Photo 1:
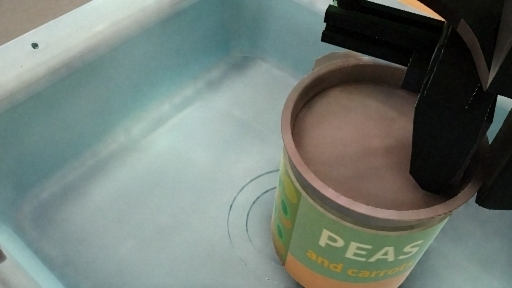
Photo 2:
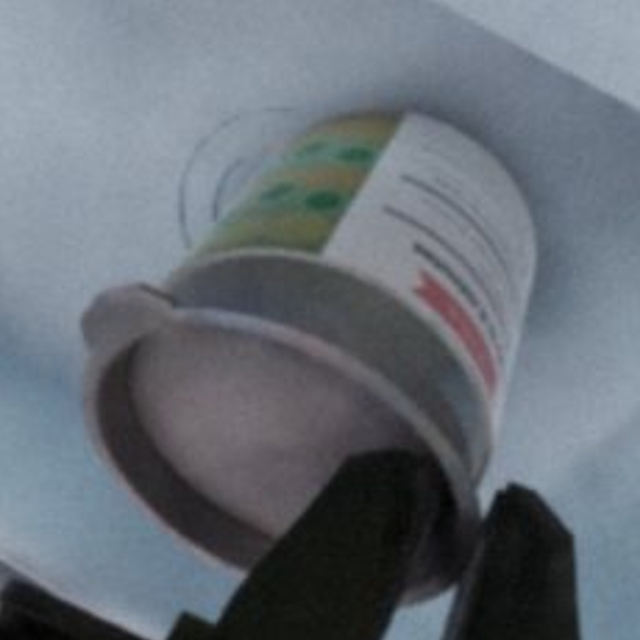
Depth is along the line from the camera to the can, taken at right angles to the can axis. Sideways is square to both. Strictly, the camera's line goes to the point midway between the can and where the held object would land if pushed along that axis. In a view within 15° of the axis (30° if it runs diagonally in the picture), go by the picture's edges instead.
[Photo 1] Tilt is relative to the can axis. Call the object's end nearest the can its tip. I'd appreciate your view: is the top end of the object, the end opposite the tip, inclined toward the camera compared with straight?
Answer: Yes
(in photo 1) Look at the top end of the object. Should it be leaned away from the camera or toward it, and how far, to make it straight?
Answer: Away from the camera, 3 degrees
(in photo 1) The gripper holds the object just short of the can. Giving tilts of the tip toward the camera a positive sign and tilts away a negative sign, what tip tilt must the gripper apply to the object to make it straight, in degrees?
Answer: +3°
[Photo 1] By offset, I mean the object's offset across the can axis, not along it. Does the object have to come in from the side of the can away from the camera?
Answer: No
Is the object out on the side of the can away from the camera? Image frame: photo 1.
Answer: No
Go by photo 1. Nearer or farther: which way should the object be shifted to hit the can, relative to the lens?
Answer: Farther
